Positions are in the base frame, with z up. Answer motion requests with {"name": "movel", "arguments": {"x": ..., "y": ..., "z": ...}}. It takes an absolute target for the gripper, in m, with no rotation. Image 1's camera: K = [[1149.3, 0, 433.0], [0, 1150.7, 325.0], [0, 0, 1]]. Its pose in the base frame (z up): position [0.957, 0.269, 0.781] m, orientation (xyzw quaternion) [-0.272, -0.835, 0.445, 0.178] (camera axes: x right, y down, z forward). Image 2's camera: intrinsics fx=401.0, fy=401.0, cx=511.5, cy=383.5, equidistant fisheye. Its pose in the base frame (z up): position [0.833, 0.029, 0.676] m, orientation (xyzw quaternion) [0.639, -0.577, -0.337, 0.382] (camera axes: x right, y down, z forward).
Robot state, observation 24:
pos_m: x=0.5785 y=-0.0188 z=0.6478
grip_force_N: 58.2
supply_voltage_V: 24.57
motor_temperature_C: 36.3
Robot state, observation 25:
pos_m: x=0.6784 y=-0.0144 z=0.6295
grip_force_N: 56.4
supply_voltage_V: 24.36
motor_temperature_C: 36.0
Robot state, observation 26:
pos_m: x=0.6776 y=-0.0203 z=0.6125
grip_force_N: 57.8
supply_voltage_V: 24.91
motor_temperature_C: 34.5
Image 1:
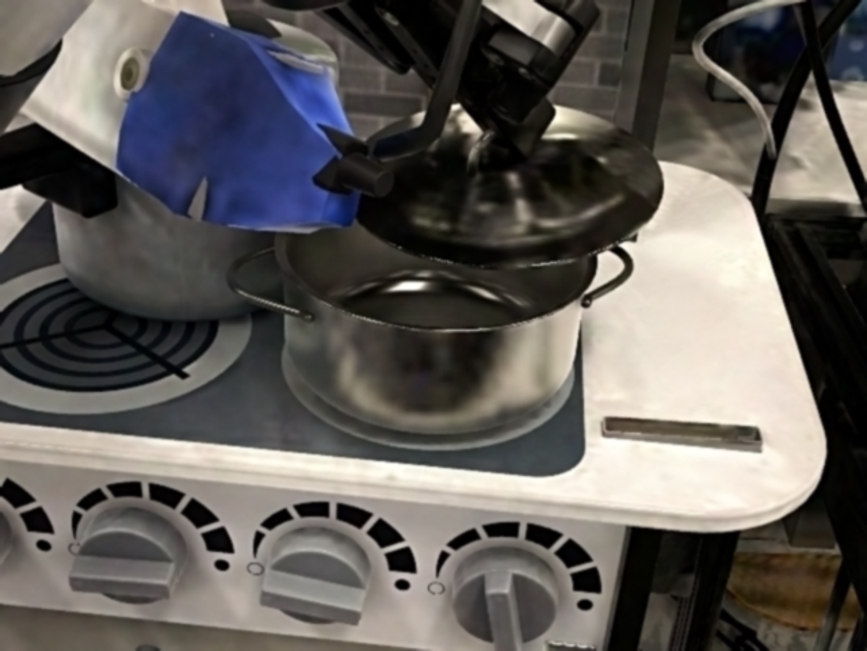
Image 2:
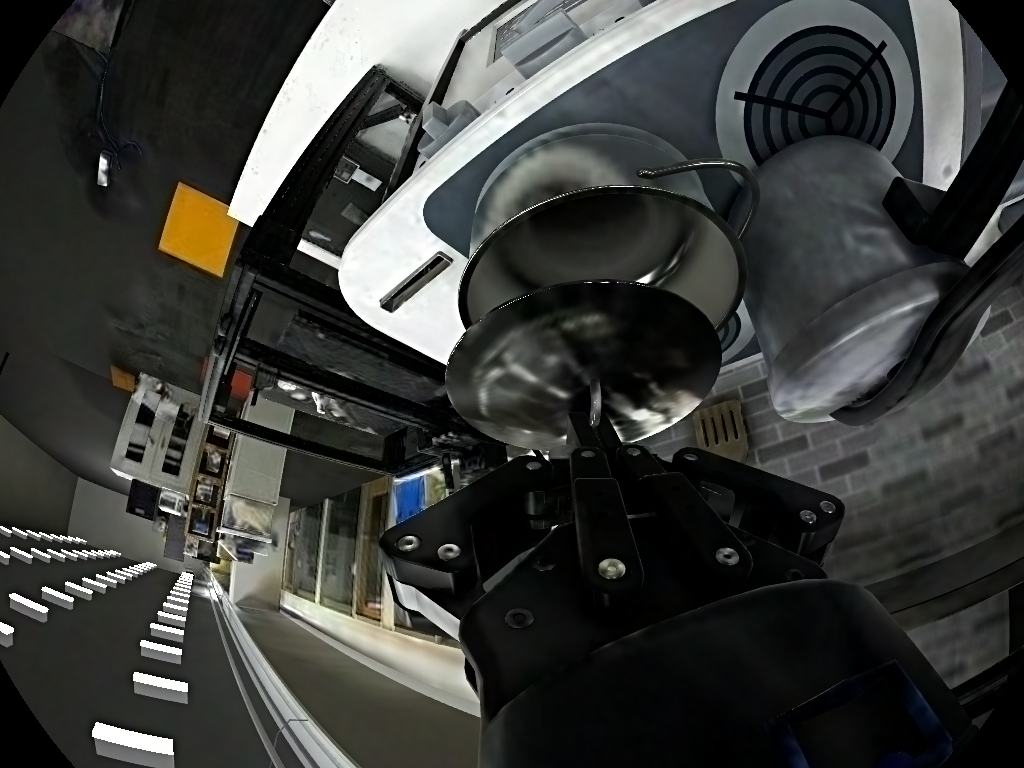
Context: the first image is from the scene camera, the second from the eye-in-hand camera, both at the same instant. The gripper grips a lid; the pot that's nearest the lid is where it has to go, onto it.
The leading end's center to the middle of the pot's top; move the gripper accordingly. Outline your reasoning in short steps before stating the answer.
Now at x=0.6776 y=-0.0203 z=0.6125
Move by x=0.0258 y=-0.0045 z=-0.0220
x: 0.6776 + 0.0258 = 0.7034
y: -0.0203 - 0.0045 = -0.0248
z: 0.6125 - 0.0220 = 0.5905
Final answer: {"name": "movel", "arguments": {"x": 0.7034, "y": -0.0248, "z": 0.5905}}
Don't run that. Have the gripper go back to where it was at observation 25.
{"name": "movel", "arguments": {"x": 0.6784, "y": -0.0144, "z": 0.6295}}
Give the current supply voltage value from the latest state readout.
24.91 V
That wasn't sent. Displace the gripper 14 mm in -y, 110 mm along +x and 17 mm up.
{"name": "movel", "arguments": {"x": 0.7876, "y": -0.0343, "z": 0.6295}}
